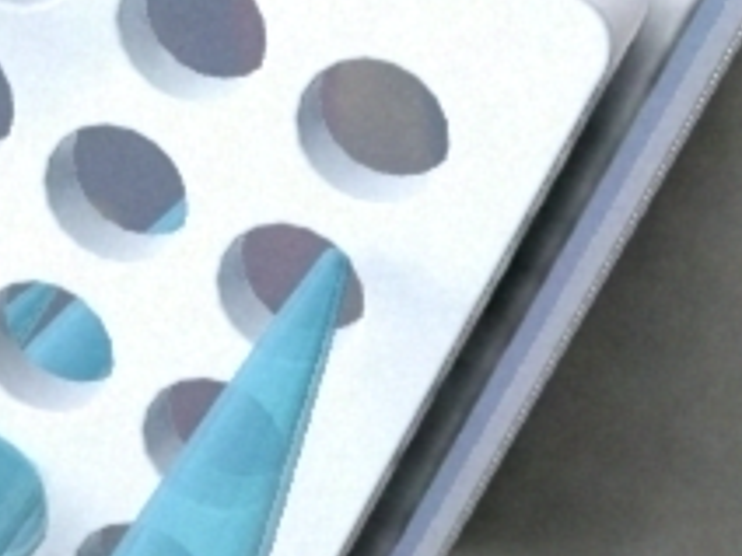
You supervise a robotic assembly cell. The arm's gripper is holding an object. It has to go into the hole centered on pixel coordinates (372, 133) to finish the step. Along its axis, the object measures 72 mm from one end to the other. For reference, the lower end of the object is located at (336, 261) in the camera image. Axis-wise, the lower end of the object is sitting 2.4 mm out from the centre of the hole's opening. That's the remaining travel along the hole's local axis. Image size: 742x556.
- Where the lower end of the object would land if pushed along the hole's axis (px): (350, 240)
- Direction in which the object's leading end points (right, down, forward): [0.18, -0.30, 0.94]
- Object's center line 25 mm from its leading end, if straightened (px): (156, 527)

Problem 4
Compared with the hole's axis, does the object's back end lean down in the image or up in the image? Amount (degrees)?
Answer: Up, 1 degree
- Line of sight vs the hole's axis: 28 degrees

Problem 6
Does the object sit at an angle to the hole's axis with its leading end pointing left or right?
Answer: Left

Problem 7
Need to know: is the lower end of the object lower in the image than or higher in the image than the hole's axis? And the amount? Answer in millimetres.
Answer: Lower, 6.1 mm

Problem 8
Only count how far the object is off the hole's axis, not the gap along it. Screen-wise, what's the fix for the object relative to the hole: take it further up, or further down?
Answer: Take it further up on the screen.
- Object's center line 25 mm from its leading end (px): (211, 523)
